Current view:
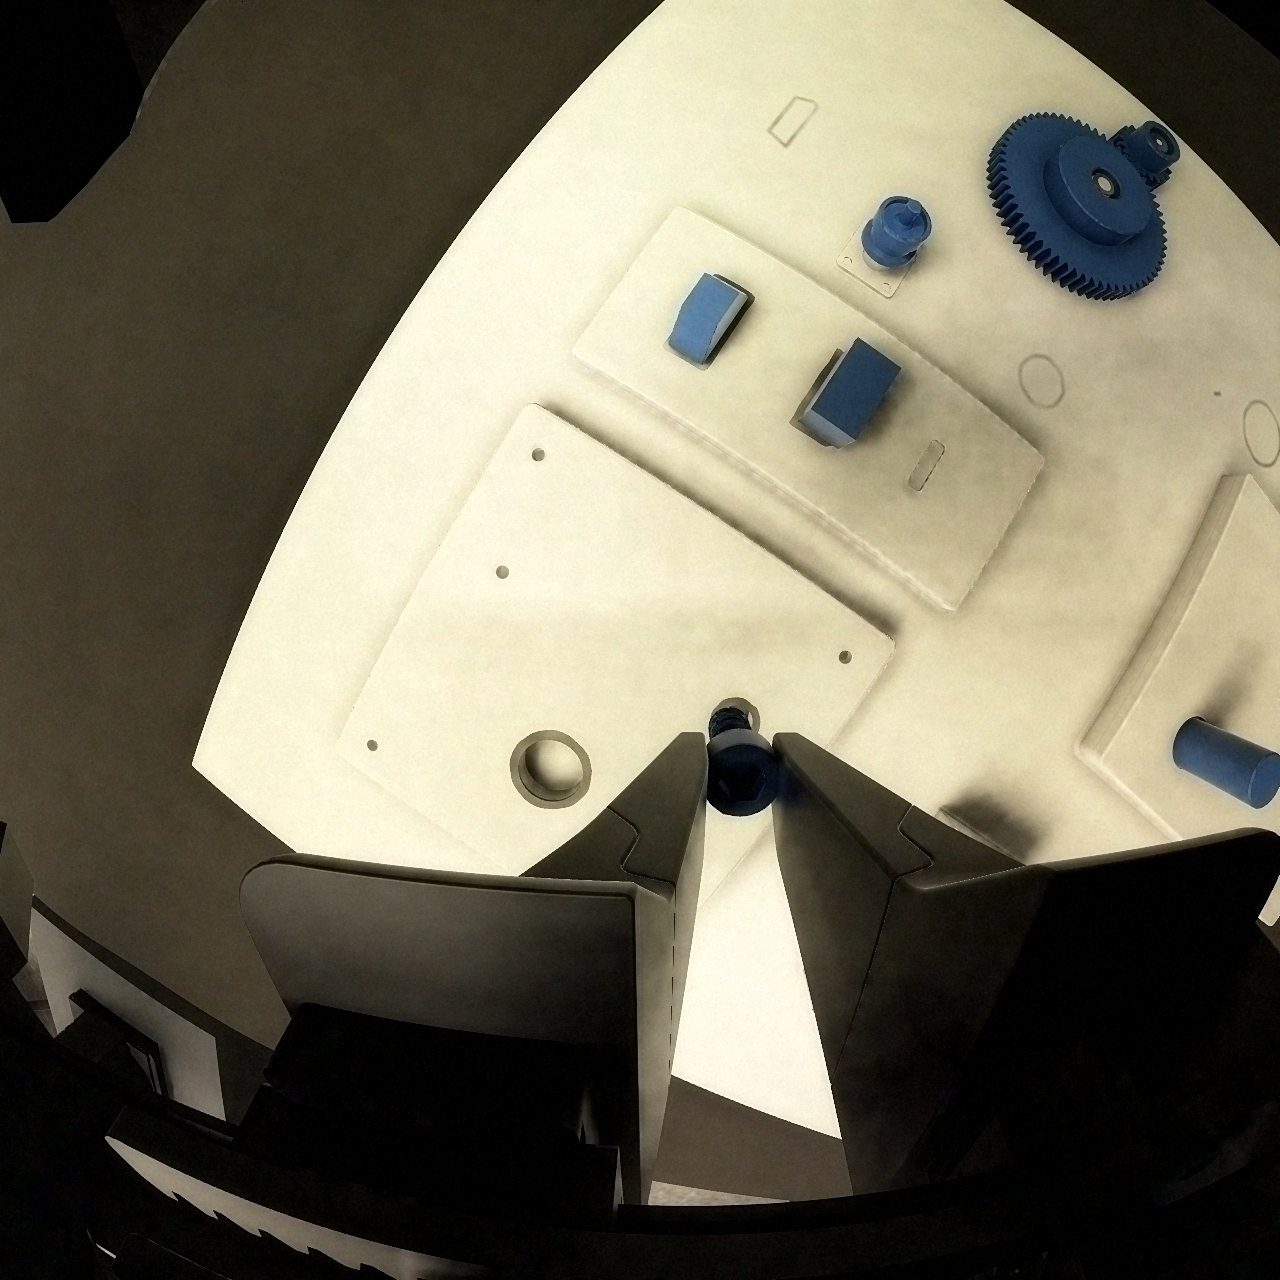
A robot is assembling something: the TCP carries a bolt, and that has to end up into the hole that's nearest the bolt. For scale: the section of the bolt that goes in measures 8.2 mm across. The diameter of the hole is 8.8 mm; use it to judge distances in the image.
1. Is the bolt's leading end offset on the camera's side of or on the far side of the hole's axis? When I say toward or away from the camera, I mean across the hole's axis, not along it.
Camera's side
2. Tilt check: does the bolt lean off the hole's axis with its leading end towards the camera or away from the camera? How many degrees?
1.8° towards
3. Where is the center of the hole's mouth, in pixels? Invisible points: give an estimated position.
[735, 722]
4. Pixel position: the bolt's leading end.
[728, 725]
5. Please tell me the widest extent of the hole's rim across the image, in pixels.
35
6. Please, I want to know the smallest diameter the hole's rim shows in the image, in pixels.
33
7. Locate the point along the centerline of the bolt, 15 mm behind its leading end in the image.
[735, 752]
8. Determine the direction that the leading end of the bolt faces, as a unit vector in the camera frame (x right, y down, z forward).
[0.05, -0.19, 0.98]
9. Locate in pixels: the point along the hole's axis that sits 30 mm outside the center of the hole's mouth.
[746, 763]
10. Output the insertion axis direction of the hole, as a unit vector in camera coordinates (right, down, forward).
[0.06, -0.16, 0.99]
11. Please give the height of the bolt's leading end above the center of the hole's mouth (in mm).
32.2
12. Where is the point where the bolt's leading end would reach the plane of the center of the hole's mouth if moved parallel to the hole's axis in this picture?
[719, 688]
